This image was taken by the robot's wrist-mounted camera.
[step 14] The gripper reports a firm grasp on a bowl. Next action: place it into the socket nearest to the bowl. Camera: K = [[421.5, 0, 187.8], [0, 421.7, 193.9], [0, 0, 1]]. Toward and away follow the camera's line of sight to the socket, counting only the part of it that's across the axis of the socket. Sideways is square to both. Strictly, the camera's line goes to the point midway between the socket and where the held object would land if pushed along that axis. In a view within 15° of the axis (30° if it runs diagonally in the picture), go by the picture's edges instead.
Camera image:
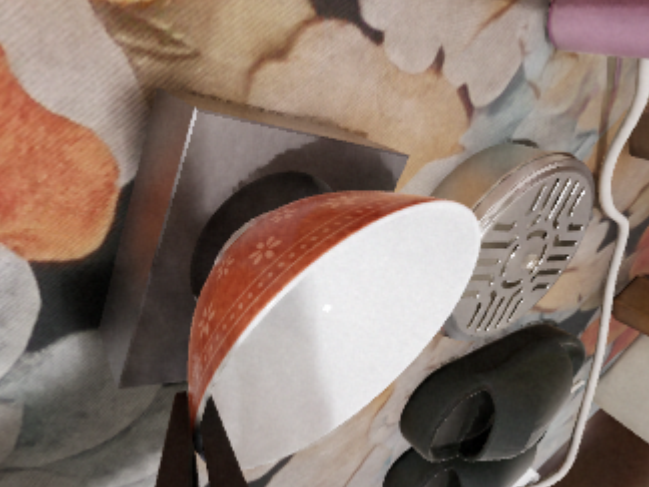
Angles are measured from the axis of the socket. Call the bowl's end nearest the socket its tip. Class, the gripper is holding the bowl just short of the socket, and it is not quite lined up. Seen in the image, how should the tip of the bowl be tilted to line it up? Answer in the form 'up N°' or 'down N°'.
down 2°

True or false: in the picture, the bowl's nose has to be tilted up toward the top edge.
False

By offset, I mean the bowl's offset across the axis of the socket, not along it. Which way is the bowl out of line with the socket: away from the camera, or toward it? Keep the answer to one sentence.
It is out of line toward the camera.

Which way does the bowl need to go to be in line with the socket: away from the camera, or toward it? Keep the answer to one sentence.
It needs to go away from the camera.

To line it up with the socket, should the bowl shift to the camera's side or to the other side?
the other side

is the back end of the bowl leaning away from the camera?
yes

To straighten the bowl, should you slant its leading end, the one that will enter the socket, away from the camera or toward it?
away

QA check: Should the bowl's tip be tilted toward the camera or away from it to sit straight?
The tip should be tilted 9° away from the camera.
